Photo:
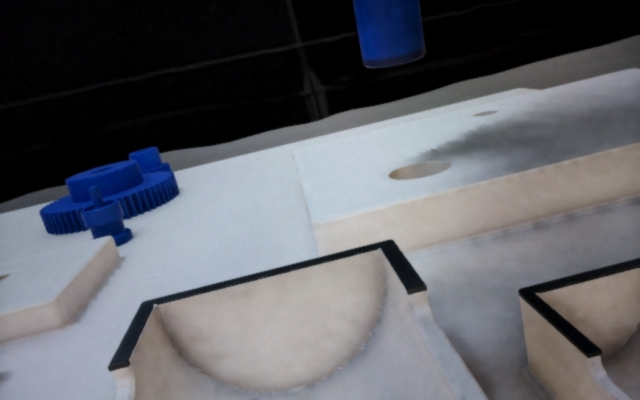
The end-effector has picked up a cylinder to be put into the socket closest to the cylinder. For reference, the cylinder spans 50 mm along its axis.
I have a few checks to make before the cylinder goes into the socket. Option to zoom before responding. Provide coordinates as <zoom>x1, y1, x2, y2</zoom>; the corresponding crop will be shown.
<zoom>290, 0, 540, 250</zoom>
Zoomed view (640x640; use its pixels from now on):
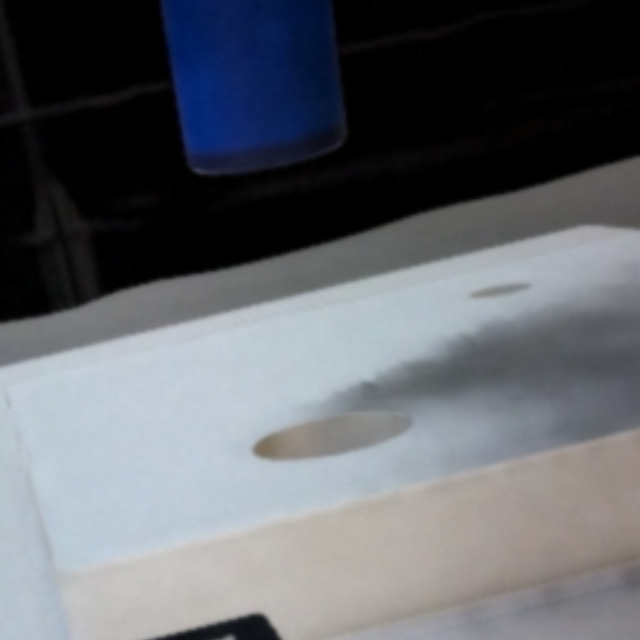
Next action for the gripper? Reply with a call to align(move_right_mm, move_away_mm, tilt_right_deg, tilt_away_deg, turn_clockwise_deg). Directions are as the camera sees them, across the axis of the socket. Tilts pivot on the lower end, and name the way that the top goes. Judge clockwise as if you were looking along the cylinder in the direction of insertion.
align(1.3, -2.3, -2, 8, 0)
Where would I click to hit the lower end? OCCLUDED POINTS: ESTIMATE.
[267, 154]
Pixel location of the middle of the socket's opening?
[331, 434]
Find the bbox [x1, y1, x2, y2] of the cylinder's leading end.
[189, 134, 347, 176]
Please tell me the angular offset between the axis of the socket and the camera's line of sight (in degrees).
76°
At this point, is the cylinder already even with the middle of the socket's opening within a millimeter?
no
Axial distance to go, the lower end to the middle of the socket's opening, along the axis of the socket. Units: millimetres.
29.6 mm
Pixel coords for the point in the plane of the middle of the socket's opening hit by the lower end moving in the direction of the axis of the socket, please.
[318, 431]
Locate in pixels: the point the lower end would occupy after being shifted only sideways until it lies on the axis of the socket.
[280, 152]
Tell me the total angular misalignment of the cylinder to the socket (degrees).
8°
